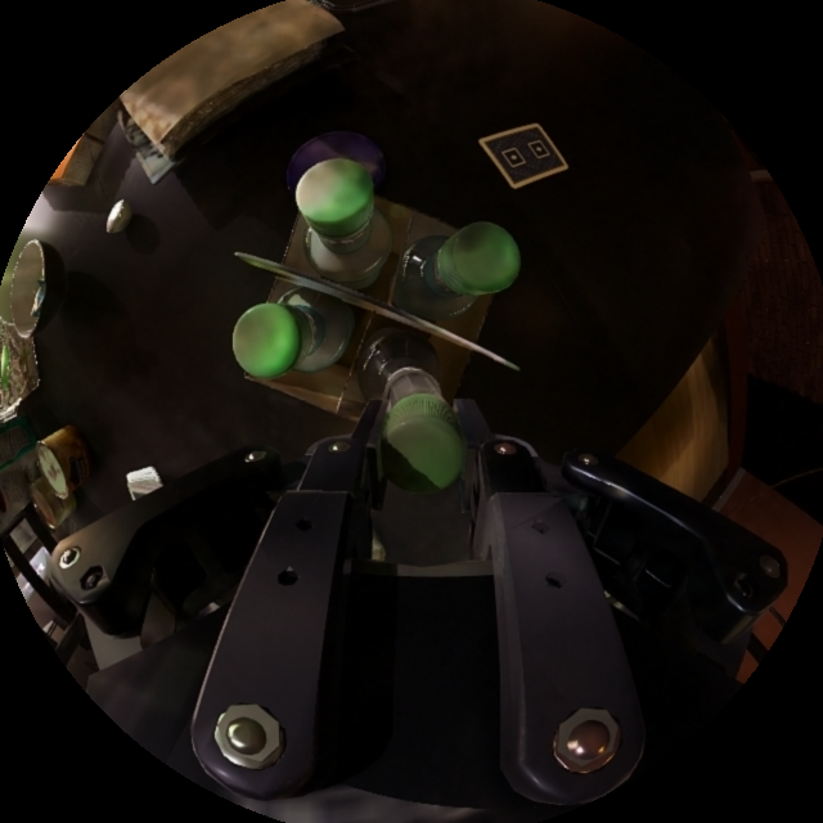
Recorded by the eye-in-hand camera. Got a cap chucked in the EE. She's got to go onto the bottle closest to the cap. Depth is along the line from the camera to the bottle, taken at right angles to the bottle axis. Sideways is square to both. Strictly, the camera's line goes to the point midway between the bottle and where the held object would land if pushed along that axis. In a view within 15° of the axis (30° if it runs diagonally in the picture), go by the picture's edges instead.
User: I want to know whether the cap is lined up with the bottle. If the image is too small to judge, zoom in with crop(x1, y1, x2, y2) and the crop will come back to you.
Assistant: crop(370, 350, 500, 480)
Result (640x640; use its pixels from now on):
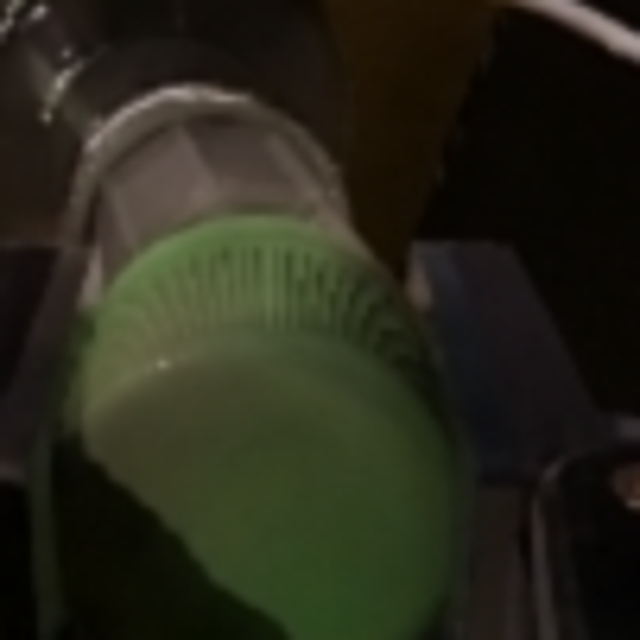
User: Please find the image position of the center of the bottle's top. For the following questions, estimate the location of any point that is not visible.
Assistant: (248, 314)
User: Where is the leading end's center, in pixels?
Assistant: (256, 383)
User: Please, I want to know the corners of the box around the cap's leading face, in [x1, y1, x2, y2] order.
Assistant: [80, 214, 431, 537]
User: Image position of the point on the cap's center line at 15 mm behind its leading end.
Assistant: (256, 480)
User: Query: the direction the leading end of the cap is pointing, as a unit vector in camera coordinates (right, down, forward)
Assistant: [0.03, -0.34, 0.94]
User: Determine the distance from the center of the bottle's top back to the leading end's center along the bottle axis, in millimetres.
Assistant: 2.7 mm
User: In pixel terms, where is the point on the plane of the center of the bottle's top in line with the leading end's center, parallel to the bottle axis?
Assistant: (250, 369)
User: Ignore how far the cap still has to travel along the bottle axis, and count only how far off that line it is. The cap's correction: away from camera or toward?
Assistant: Toward the camera.
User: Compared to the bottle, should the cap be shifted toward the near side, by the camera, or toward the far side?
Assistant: Toward the near side, 4.0 mm.
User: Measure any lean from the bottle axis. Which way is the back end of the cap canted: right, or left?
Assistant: It's canted left.
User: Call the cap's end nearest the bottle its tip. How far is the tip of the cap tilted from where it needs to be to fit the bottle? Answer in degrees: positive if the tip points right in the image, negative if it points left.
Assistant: +9°
